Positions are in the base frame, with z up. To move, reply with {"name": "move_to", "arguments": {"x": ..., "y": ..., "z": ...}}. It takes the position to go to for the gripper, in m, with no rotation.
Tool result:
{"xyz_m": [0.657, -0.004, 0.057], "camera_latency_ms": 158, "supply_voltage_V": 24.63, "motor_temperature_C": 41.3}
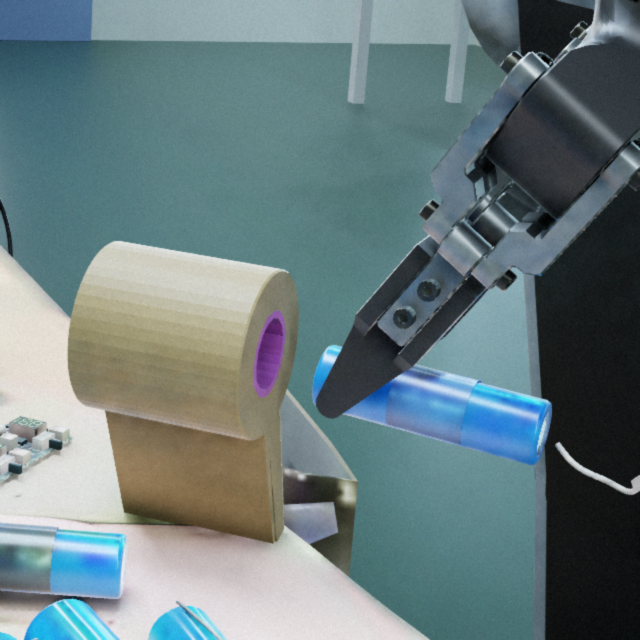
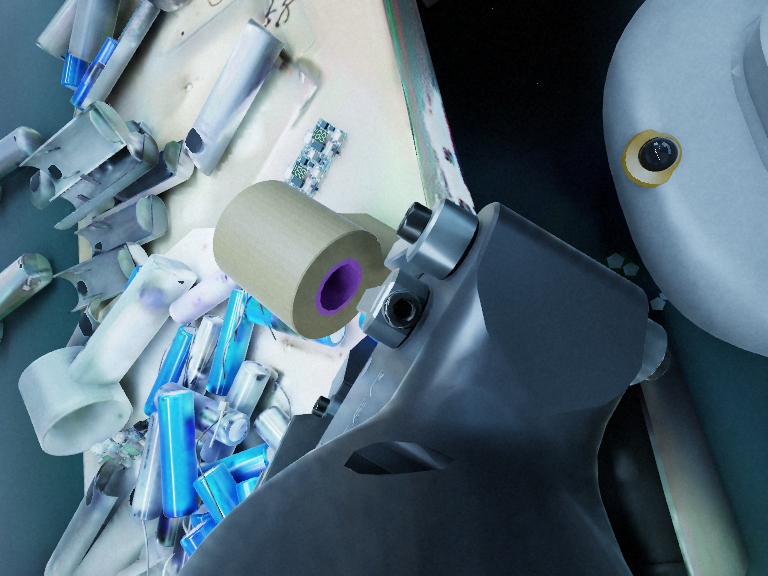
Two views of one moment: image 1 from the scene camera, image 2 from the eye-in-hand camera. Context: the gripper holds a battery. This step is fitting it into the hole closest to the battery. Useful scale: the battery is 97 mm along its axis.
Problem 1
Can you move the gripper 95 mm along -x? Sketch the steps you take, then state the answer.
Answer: Now at [0.657, -0.004, 0.057]
Move by [-0.095, 0.000, 0.000]
x: 0.657 - 0.095 = 0.562
y: -0.004 + 0.000 = -0.004
z: 0.057 + 0.000 = 0.057
=> {"name": "move_to", "arguments": {"x": 0.562, "y": -0.004, "z": 0.057}}
